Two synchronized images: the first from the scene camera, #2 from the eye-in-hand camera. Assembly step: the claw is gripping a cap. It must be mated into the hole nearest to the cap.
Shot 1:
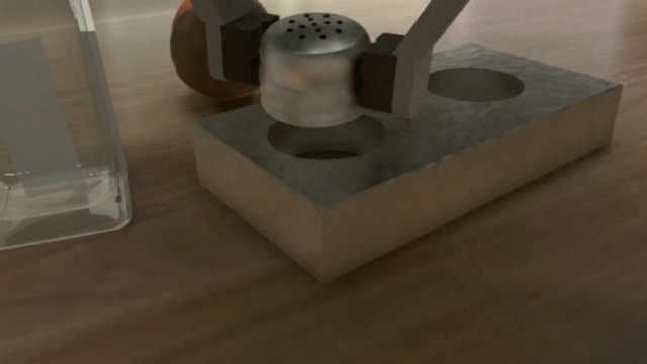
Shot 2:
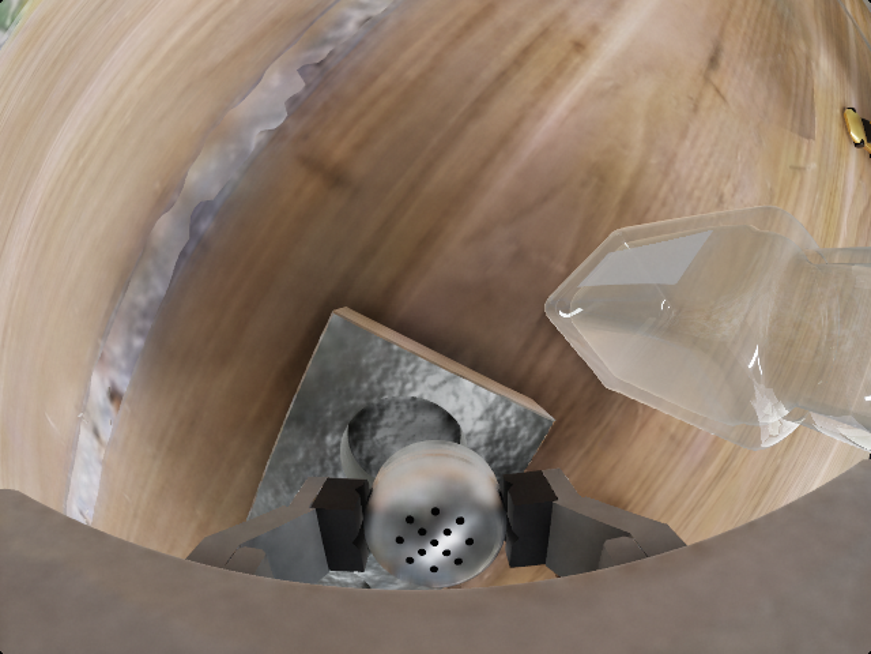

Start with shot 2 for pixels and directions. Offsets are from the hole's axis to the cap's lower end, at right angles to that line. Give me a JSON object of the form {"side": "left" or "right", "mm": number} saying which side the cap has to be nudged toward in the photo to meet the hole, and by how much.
{"side": "left", "mm": 7}

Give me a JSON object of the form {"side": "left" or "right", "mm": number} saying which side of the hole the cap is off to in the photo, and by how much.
{"side": "right", "mm": 7}

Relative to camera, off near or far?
Far

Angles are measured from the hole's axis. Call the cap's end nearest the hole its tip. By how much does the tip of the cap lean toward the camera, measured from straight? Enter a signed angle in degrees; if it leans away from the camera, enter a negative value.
-9.2°

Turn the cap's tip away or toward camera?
toward

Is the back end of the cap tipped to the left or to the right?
left
